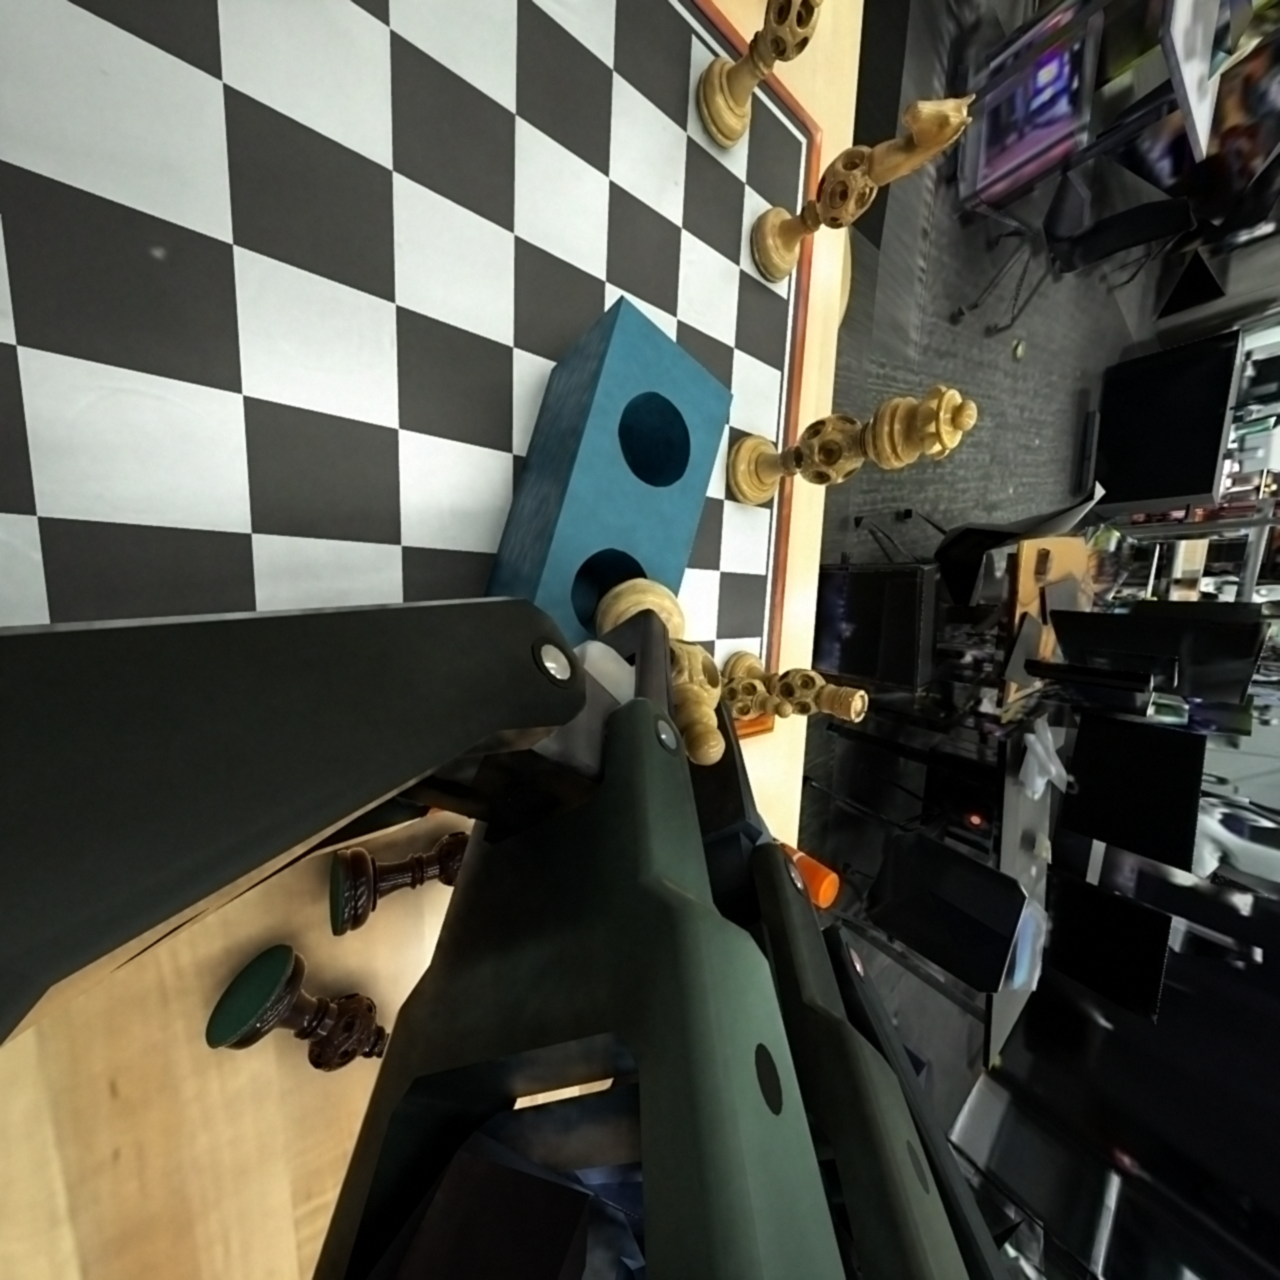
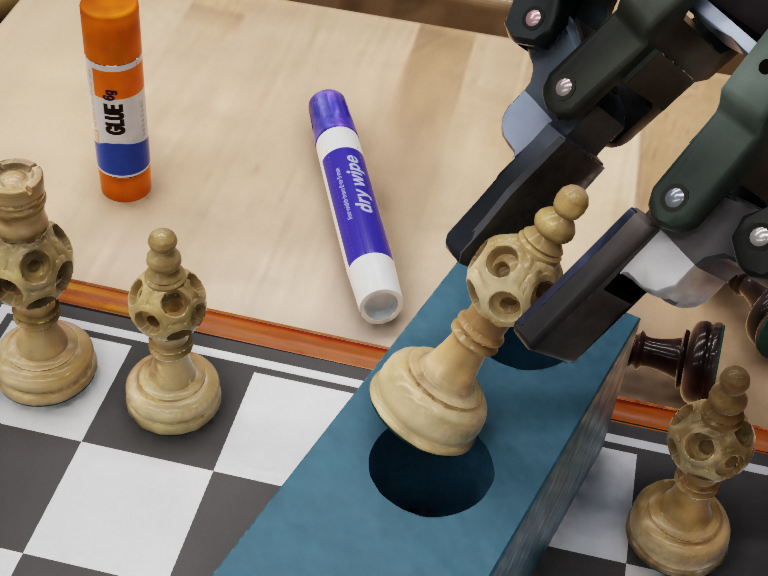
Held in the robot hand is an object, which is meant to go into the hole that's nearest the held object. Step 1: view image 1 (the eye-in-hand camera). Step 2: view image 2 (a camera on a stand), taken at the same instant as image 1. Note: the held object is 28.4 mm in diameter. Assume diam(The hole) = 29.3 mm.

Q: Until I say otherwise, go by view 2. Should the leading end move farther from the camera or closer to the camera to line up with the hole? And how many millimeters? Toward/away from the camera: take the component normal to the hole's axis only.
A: 8.5 mm closer

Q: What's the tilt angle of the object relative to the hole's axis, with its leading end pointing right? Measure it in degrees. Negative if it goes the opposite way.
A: -23

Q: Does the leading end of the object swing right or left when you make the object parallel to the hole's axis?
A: Right

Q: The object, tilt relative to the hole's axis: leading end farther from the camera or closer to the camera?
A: Closer

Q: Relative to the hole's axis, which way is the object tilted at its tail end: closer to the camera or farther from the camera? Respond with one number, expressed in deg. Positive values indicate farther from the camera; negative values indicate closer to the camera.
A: 14

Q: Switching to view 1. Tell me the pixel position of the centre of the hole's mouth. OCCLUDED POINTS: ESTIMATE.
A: (612, 595)

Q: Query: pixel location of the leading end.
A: (637, 621)

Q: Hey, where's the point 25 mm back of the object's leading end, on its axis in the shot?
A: (654, 652)

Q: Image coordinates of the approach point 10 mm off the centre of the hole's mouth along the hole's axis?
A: (629, 596)

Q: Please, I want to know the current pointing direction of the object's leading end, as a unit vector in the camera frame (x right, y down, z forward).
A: [-0.18, -0.37, 0.91]

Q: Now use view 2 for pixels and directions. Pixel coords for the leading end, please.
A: (420, 414)

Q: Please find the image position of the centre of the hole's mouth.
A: (431, 465)

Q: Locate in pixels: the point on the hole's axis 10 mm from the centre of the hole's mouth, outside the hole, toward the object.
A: (435, 438)

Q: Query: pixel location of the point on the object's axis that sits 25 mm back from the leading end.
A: (475, 338)

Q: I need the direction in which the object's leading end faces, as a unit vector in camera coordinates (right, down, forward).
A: [-0.48, 0.74, 0.48]

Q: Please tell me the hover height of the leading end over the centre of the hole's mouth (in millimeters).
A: 7.6

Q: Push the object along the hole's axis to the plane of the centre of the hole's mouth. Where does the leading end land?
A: (417, 435)

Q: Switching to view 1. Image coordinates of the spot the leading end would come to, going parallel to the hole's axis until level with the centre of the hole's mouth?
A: (624, 619)
